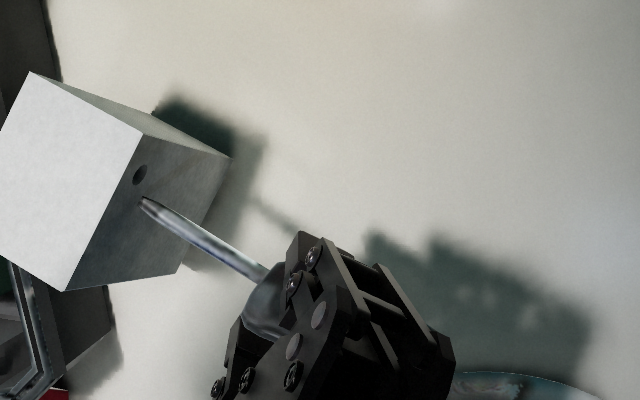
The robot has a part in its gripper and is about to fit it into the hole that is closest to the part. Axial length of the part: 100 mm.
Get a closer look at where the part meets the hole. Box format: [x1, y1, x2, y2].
[100, 120, 250, 270]
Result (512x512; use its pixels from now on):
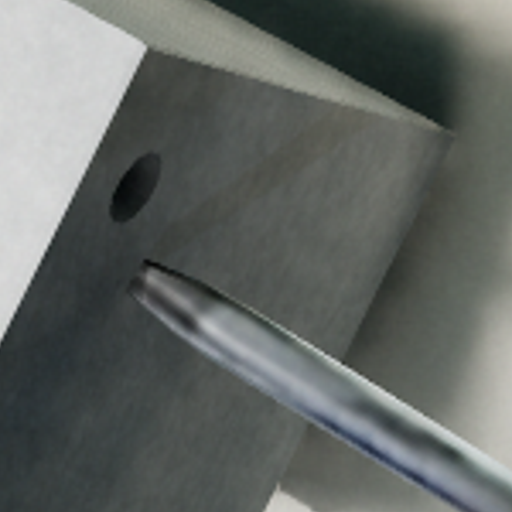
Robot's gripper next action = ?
Swing the part's tail end 4° toward the top of the picture and 14° nearer to the camera, pivoting on its leading end. Move the part 6.0 mm toward the top of the picture and 6.2 mm nearer to the camera. Then push it straight in.
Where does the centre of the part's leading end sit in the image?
[136, 274]
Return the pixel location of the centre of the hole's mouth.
[136, 187]
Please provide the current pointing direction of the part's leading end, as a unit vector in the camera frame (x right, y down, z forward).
[-0.83, -0.55, -0.04]
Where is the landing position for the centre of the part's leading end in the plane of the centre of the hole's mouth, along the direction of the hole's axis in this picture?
[125, 268]
